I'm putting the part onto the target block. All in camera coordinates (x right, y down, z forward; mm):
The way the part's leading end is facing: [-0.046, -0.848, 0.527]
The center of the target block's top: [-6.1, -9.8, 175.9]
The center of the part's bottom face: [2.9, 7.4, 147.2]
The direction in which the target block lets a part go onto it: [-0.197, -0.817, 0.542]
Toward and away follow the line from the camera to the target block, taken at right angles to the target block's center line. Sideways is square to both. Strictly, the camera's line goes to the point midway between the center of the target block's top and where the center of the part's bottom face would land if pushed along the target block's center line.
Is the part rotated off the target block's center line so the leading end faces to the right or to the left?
Right
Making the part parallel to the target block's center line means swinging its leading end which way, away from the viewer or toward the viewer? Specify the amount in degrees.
1° away
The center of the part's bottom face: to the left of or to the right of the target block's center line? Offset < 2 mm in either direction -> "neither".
Right
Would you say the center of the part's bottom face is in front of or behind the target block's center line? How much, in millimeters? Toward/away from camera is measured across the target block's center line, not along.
14.0 mm in front
